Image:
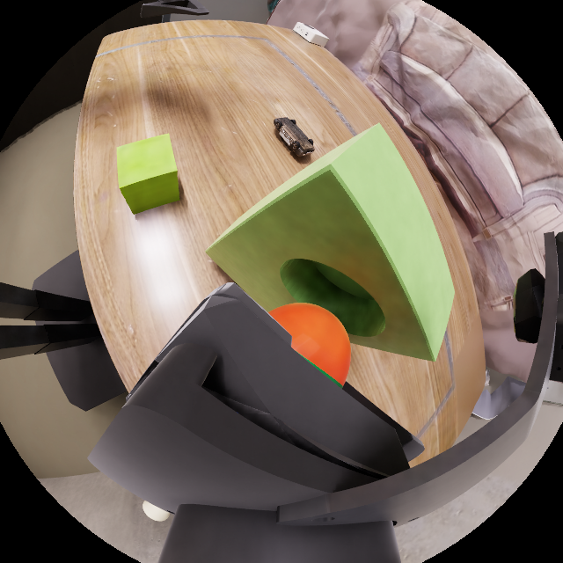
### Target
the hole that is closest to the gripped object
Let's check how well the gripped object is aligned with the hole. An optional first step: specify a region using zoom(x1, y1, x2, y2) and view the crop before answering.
zoom(210, 190, 420, 400)
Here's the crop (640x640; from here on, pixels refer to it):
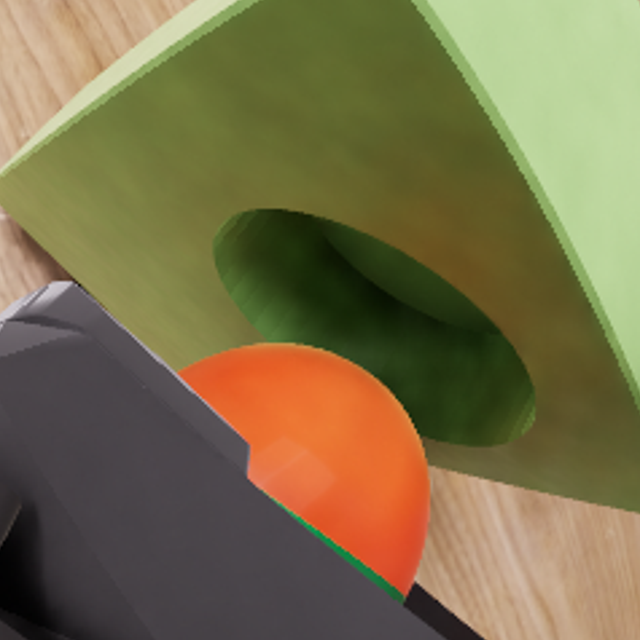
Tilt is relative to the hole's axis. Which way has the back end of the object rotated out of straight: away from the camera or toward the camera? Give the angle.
Away from the camera, 4°
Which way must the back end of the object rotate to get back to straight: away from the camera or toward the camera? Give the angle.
Toward the camera, 4°
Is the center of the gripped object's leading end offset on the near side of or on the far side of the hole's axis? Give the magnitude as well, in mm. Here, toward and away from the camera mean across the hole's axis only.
far side, 11.4 mm
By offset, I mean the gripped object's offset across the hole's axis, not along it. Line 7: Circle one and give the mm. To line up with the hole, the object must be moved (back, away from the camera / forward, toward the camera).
Forward, toward the camera, 11.4 mm
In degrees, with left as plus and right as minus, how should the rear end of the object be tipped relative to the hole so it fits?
-2°
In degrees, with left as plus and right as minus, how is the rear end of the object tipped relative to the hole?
+2°
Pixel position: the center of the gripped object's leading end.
(361, 376)
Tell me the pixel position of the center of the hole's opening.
(364, 343)
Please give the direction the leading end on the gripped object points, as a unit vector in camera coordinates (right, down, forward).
[0.61, -0.74, 0.27]
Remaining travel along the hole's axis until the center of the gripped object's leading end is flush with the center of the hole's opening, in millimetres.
1.0 mm
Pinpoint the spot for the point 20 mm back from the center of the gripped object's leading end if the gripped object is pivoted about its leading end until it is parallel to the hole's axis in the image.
(302, 465)
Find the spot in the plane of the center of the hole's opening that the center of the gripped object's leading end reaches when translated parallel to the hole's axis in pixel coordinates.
(363, 372)
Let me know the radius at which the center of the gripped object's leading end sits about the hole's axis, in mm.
11.7 mm
